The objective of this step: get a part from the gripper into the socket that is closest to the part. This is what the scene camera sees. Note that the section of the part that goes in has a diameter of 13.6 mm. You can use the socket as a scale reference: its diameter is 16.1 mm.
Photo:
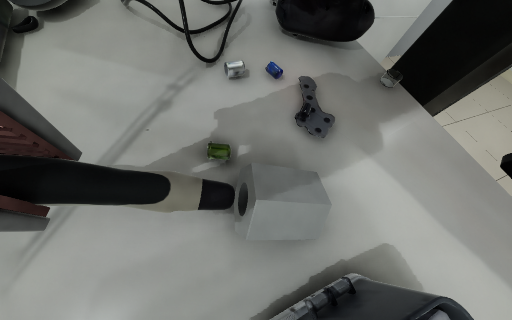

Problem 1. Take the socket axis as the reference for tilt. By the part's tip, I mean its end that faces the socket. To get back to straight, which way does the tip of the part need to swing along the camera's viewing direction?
Toward the camera
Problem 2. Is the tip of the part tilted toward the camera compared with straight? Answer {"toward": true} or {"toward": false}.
{"toward": false}
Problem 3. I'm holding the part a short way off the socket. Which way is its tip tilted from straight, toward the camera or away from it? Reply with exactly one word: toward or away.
away
